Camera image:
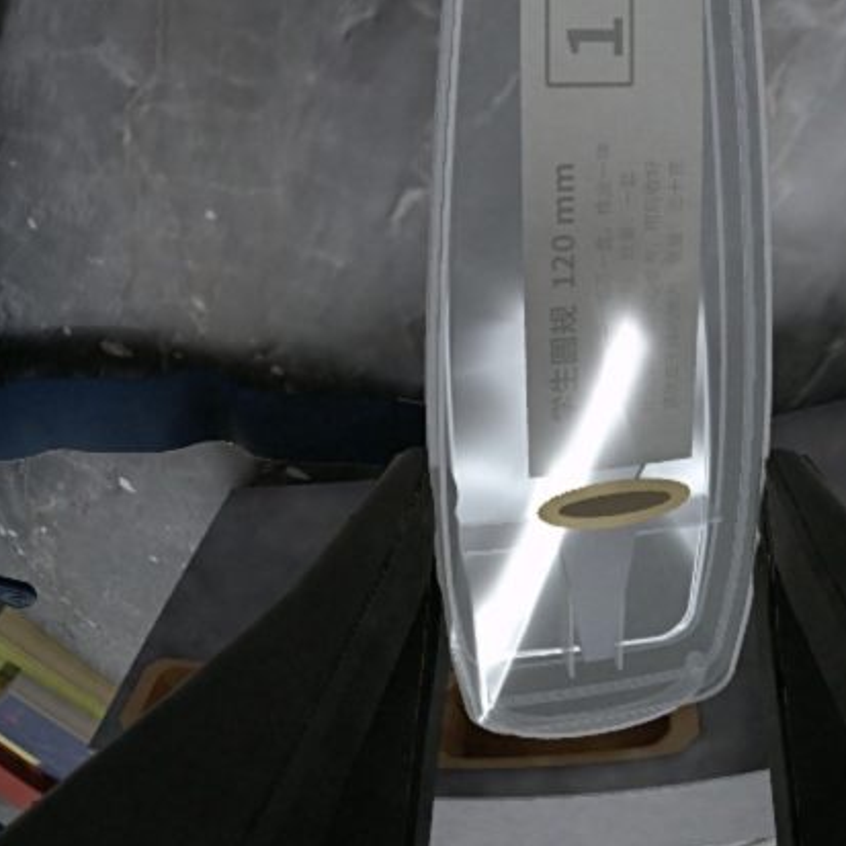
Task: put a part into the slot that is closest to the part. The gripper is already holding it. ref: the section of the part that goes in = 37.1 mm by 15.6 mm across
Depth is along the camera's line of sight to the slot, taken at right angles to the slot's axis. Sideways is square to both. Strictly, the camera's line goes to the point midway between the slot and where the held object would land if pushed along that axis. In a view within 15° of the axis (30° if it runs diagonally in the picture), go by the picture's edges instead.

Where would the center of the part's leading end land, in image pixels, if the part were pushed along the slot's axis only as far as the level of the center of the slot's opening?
(599, 735)
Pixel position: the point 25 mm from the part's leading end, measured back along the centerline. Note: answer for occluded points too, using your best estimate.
(596, 621)
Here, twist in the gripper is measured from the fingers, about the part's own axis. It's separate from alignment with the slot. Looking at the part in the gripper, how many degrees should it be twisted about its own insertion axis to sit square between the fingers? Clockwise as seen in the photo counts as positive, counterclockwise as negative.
14°
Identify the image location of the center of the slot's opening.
(552, 713)
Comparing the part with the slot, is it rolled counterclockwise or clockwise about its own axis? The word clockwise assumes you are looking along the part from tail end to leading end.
counterclockwise
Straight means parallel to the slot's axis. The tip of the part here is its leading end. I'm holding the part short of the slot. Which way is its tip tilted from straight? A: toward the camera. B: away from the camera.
A
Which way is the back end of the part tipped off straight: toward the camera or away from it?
The back end is tipped away from the camera.
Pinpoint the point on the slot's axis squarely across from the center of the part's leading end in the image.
(548, 705)
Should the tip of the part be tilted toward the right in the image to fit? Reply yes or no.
yes
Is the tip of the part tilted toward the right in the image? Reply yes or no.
no
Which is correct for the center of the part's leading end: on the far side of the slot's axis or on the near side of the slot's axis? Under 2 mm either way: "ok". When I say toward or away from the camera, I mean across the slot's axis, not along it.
near side
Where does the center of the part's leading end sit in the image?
(595, 728)
